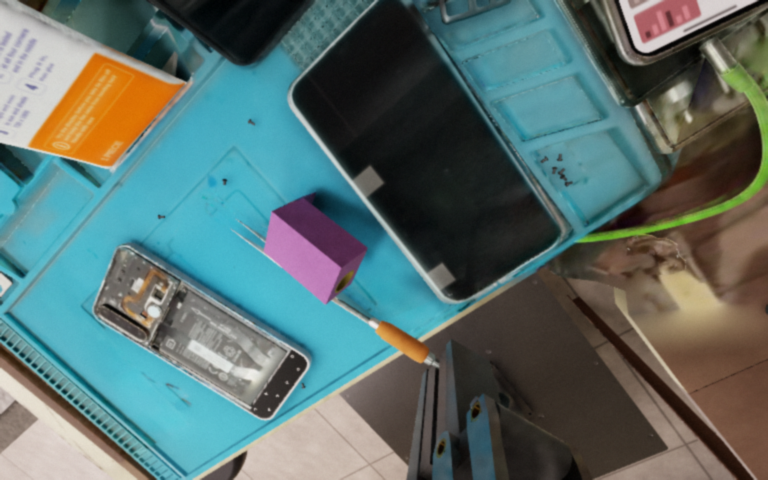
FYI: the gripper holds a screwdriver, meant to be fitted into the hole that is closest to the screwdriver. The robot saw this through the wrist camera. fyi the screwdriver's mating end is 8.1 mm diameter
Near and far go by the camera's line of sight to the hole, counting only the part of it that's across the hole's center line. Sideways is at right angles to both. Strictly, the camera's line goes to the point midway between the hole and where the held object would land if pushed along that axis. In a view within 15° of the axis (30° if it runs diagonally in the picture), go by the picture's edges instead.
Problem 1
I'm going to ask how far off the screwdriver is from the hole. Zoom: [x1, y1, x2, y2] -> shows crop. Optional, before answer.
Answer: [280, 240, 390, 350]
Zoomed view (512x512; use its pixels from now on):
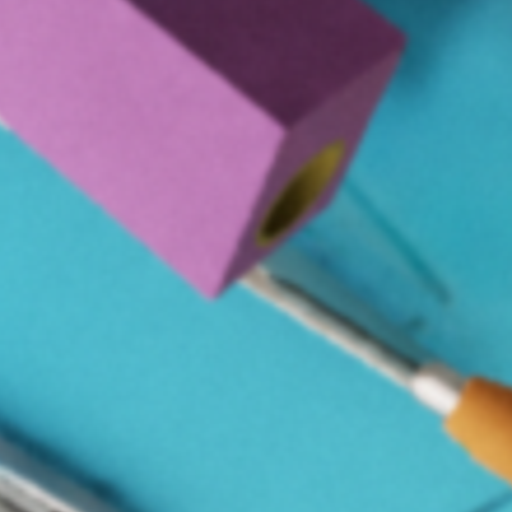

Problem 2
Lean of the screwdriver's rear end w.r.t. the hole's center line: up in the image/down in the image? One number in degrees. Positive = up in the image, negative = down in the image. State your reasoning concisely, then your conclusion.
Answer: Leading end at (267, 277)
20 mm back along its center line: (418, 374)
If it were straight, that would be at (403, 393)
The difference has a component of 23.0 px up in the image
At about 9.32 px/mm, that's 23.0 / 9.32 = 2.5 mm
Its rear end leans asin(2.5 / 20) = 7° that way, so its leading end points down in the image
So: 7

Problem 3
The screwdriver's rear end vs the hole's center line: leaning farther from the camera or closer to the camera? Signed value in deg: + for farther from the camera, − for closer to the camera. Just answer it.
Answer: 8

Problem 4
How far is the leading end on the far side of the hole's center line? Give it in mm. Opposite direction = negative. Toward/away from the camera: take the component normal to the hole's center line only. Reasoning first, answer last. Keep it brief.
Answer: Leading end at (267, 277), hole at (300, 193)
Gap along the axis ≈ 3.3 mm
Pushed straight in, it lands at (245, 259)
Its miss has a component of 0.2 px closer to the camera
Scale that way ≈ 2.17 px/mm
Offset = 0.2 / 2.17 = 0.1 mm
So: -0.1
